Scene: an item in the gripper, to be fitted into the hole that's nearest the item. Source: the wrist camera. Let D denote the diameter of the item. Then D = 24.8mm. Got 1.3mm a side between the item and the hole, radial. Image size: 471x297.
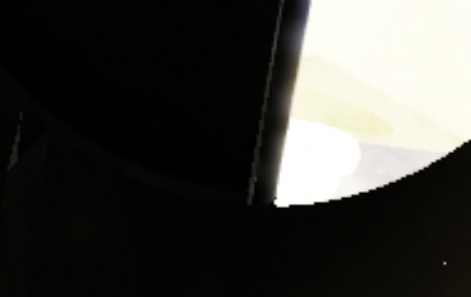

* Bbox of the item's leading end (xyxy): [230, 115, 360, 153]
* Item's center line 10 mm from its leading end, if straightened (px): (277, 187)
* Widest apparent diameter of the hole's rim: 146 px
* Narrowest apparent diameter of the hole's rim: 30 px
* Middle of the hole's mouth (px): (324, 110)
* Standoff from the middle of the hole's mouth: 6.3 mm
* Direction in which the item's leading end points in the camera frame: [0.15, -0.93, 0.33]
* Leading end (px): (295, 135)
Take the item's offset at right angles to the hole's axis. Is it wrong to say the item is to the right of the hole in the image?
Yes
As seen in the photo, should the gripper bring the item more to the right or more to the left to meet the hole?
It should bring it more to the right.
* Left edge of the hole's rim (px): (255, 86)
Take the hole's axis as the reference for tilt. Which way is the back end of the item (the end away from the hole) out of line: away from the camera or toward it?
Toward it
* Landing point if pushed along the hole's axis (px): (306, 104)
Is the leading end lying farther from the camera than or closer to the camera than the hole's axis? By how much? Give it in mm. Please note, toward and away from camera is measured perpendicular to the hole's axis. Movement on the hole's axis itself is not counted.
Hard to tell from this view: somewhere between 1.0 mm closer and 9.0 mm farther. I'd look again from closer, or from another side.
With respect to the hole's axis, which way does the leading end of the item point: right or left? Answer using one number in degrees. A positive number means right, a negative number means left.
-10
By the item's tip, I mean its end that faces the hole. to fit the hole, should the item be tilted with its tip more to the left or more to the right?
right
